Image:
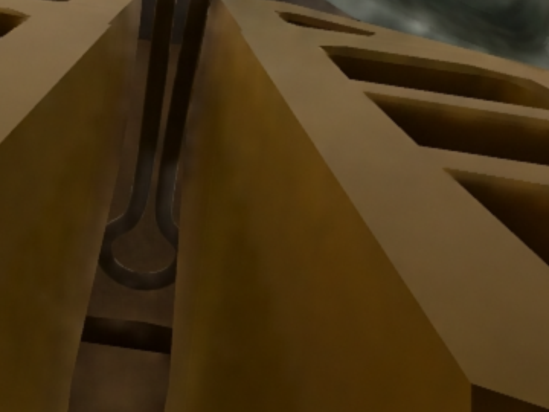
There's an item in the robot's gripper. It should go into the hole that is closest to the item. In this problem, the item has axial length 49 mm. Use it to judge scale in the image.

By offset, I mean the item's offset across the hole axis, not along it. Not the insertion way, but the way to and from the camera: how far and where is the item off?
3 mm too far from the camera
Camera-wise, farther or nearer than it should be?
Farther
